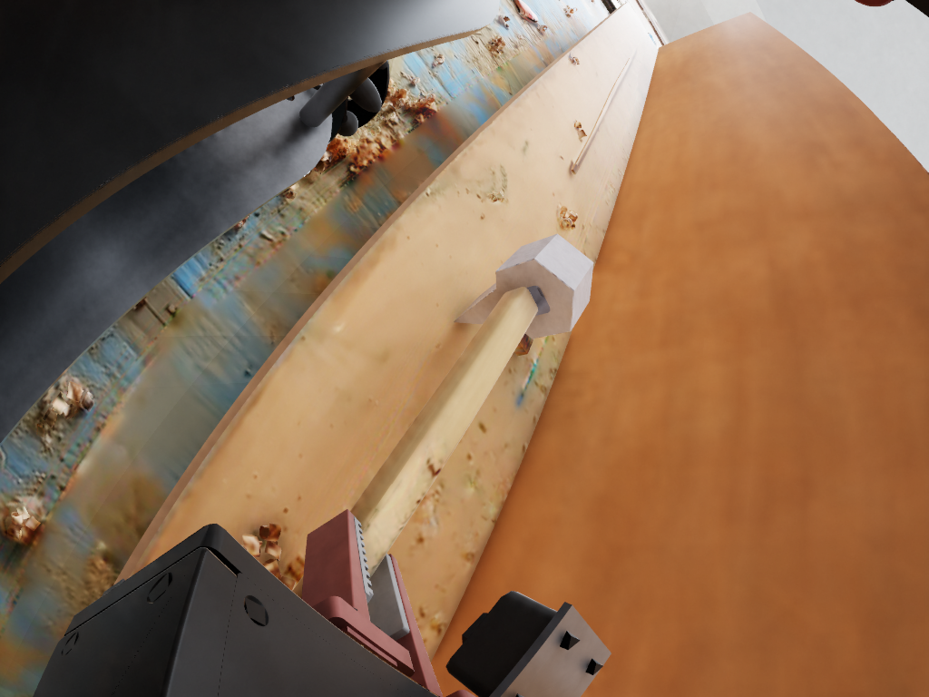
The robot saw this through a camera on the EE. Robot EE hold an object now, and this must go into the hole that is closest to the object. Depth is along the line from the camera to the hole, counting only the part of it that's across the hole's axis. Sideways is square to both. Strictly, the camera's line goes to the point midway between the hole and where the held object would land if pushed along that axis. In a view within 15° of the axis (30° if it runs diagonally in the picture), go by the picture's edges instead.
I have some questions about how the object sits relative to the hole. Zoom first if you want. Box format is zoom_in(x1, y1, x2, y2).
zoom_in(460, 250, 580, 370)
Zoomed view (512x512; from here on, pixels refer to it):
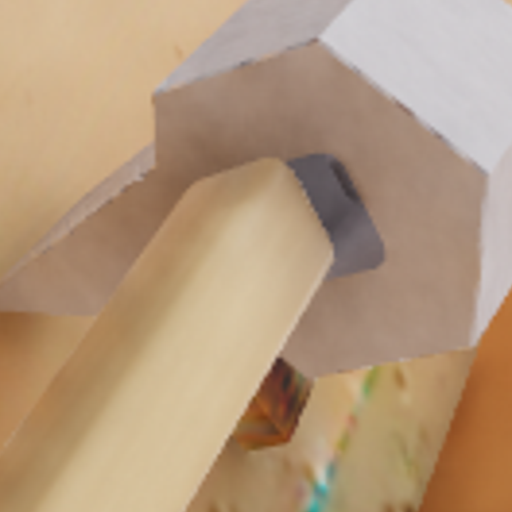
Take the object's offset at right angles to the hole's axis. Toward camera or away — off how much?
2 mm toward the camera.
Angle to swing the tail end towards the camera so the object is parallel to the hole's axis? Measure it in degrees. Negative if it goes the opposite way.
-5
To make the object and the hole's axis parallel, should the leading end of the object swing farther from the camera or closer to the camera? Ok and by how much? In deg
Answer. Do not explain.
Closer, 5 degrees
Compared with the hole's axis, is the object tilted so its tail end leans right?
Yes
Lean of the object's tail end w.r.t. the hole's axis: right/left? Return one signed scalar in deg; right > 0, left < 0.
4
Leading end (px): (266, 215)
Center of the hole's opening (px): (312, 220)
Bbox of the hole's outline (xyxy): [231, 147, 394, 288]
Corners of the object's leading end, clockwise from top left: (192, 180), (286, 148), (341, 250), (247, 278)
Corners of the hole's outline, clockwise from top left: (231, 176), (334, 147), (394, 264), (291, 288)
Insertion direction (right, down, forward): [0.51, -0.57, 0.65]
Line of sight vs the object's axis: 35 degrees
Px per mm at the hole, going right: 6.6
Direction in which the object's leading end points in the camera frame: [0.41, -0.57, 0.71]
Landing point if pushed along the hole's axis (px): (291, 186)
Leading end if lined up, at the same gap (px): (288, 249)
